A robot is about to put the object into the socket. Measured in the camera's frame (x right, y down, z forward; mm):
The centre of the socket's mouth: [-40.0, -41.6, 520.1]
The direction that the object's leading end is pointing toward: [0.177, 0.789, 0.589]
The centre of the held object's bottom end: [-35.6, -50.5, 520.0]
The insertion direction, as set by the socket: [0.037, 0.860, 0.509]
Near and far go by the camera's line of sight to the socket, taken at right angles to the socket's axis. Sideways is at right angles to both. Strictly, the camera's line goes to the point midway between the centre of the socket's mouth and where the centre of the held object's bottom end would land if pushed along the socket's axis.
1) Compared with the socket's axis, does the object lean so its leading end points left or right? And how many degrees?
right, 9°
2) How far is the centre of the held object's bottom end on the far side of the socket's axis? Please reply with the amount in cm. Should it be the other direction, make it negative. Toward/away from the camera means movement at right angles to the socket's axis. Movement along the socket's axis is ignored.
0.4
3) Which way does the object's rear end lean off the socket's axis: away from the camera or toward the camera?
toward
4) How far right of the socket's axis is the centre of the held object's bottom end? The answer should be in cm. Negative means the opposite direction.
0.5
